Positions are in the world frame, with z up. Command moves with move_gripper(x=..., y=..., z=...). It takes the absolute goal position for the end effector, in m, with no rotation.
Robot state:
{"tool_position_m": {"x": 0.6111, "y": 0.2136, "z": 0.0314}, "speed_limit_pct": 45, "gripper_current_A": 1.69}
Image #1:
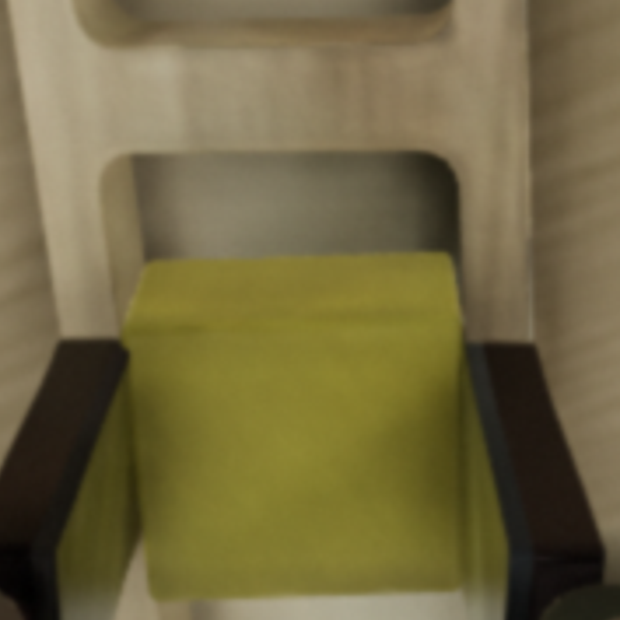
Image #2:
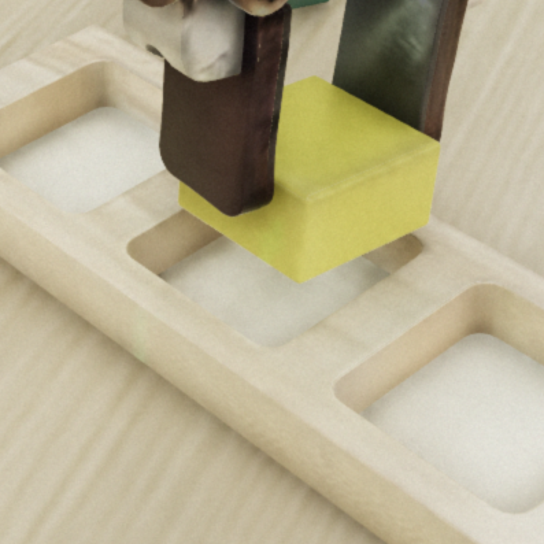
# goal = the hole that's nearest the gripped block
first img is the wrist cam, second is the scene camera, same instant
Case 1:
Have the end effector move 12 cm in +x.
move_gripper(x=0.7311, y=0.2136, z=0.0314)
